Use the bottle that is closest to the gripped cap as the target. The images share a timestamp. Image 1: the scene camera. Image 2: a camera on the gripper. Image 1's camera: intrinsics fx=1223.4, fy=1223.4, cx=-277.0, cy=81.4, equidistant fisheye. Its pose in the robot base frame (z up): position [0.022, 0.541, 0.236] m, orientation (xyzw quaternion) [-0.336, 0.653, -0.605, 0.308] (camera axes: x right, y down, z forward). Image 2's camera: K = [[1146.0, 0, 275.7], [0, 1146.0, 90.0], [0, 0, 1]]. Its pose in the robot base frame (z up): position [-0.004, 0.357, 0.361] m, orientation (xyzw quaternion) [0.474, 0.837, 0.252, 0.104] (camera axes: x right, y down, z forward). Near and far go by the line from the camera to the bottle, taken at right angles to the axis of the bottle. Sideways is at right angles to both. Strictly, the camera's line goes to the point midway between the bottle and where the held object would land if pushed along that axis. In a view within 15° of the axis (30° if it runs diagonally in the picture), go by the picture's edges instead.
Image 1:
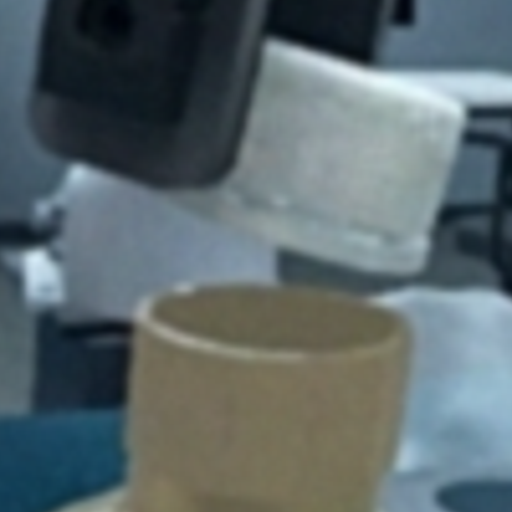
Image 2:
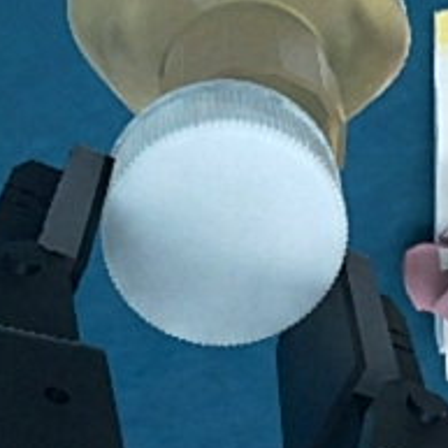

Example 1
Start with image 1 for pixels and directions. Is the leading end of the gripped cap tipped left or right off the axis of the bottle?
left
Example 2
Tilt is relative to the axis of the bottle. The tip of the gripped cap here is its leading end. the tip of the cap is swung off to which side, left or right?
left
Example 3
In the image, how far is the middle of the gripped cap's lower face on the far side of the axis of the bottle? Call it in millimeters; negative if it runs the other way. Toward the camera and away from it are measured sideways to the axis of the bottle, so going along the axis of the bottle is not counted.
5
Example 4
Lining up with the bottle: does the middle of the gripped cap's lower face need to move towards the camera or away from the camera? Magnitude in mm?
5 mm towards
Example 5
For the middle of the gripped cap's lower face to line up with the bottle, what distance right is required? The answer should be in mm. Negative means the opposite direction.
2
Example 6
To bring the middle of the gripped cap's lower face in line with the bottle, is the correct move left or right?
right
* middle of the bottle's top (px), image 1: (274, 316)
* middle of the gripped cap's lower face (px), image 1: (269, 213)
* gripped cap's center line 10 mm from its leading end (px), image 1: (296, 130)
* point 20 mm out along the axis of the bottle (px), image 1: (287, 138)
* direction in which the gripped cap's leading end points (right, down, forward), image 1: [-0.25, 0.95, 0.18]
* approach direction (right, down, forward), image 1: [0.00, 1.00, 0.08]
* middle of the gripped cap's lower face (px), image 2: (222, 192)
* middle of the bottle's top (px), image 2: (252, 148)
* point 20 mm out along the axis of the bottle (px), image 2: (258, 221)
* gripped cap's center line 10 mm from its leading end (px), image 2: (223, 216)
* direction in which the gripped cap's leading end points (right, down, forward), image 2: [-0.06, -0.28, 0.96]
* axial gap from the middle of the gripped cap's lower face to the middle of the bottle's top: 11 mm
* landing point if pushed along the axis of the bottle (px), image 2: (220, 155)
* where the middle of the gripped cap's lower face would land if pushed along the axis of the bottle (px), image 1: (261, 304)
